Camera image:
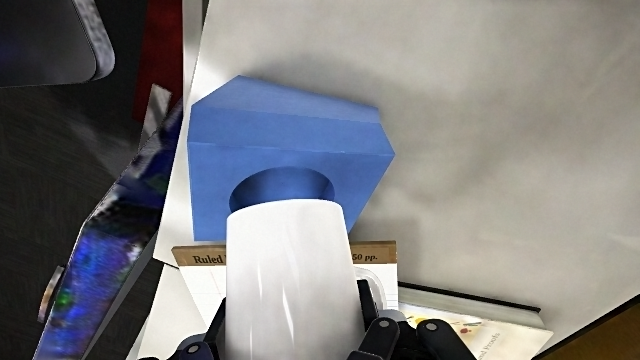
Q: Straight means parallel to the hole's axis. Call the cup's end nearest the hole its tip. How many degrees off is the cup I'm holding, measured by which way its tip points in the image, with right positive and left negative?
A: 3°
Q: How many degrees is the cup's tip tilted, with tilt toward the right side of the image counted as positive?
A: 3°
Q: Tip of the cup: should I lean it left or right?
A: Left.
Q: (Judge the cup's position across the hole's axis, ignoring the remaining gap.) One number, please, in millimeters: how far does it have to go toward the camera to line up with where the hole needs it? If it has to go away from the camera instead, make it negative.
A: -16.0 mm
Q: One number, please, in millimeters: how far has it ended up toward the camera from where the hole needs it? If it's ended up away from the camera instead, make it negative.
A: +16.0 mm
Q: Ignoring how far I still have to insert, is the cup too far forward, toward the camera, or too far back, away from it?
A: It's too far forward.
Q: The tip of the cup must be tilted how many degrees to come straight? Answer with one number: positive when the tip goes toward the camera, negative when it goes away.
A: -21°
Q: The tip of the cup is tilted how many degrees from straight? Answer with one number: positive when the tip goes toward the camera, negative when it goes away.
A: +21°
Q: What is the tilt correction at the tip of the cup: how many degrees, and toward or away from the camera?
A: 21° away from the camera
